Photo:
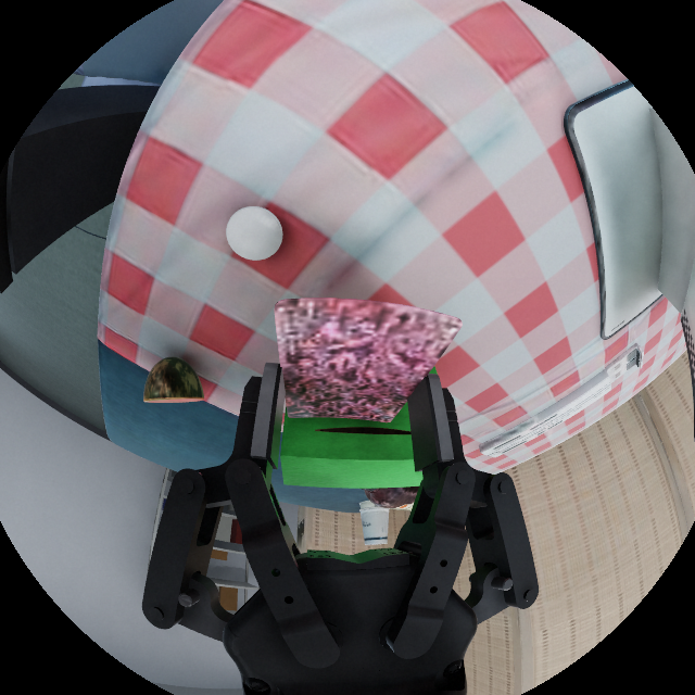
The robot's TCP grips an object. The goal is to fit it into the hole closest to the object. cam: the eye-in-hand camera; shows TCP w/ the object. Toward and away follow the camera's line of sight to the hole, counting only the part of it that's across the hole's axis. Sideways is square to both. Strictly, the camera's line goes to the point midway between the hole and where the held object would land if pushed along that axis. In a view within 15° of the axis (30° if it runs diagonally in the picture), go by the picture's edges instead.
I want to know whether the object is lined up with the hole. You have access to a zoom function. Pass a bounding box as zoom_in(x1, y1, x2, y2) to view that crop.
zoom_in(220, 220, 480, 480)
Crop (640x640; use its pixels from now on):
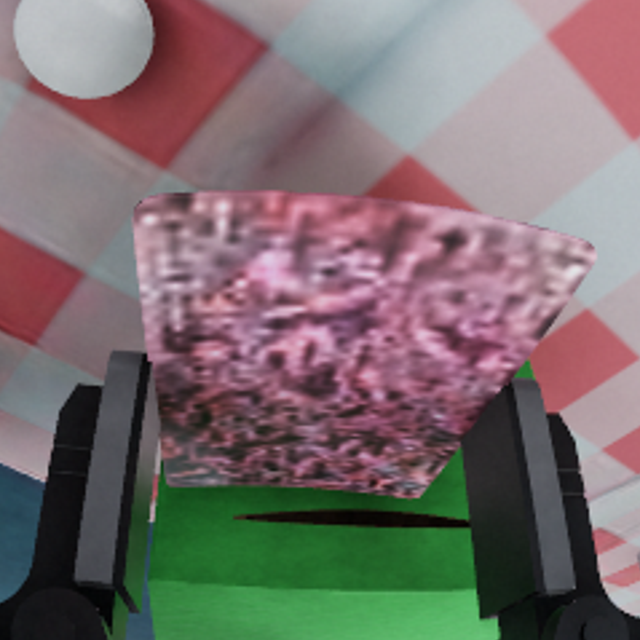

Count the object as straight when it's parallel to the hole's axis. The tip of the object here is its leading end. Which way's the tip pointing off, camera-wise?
Away from the camera.

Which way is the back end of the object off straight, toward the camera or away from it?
Toward the camera, by 8°.
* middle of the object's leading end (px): (294, 490)
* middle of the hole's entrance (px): (372, 518)
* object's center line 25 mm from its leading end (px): (309, 444)
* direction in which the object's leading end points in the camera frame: [-0.14, 0.59, 0.80]
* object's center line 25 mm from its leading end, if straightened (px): (314, 429)
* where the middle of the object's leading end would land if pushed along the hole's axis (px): (292, 495)
